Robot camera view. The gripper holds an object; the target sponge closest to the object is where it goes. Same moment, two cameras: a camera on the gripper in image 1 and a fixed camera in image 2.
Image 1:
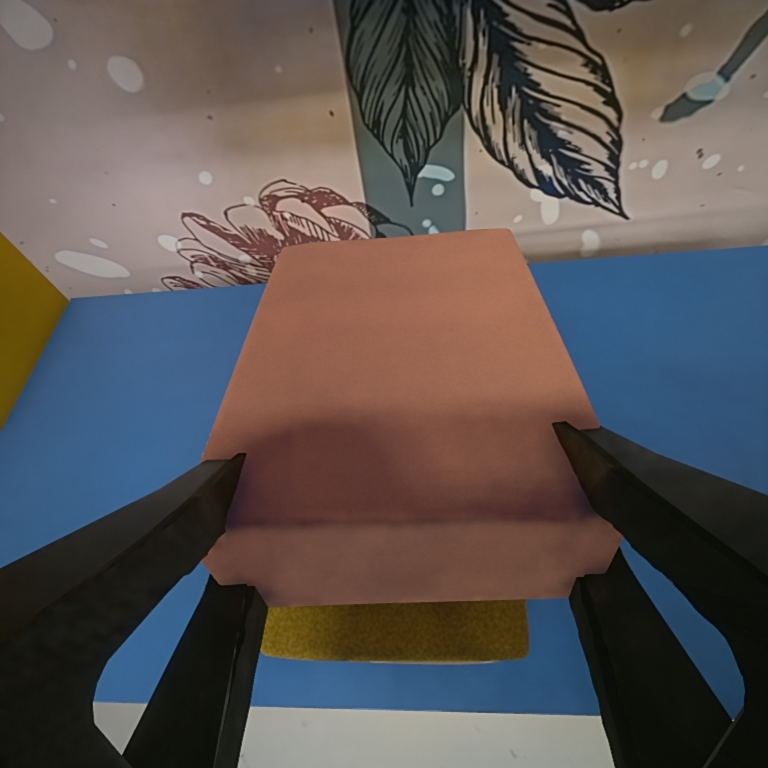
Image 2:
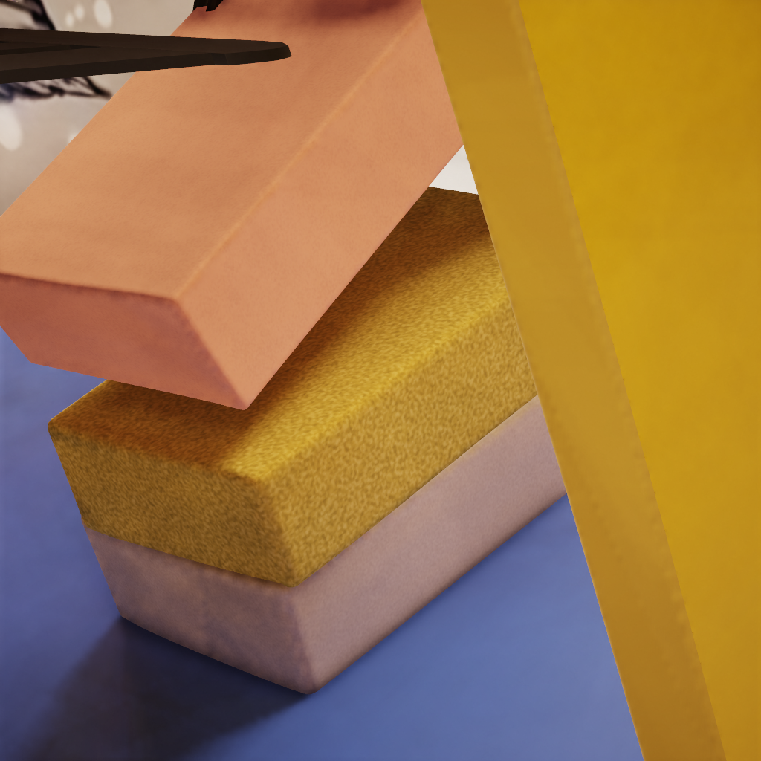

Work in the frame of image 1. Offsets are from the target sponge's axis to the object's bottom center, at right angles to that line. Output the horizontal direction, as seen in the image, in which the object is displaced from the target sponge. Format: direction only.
right
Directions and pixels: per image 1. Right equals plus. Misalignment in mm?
6.1 mm
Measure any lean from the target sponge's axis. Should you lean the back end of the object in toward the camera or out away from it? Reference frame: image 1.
toward
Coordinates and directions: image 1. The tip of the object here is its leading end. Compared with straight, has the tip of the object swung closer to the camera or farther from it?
closer
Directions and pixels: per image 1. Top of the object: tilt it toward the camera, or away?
Toward
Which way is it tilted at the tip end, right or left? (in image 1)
left
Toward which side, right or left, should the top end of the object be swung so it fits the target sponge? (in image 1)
left
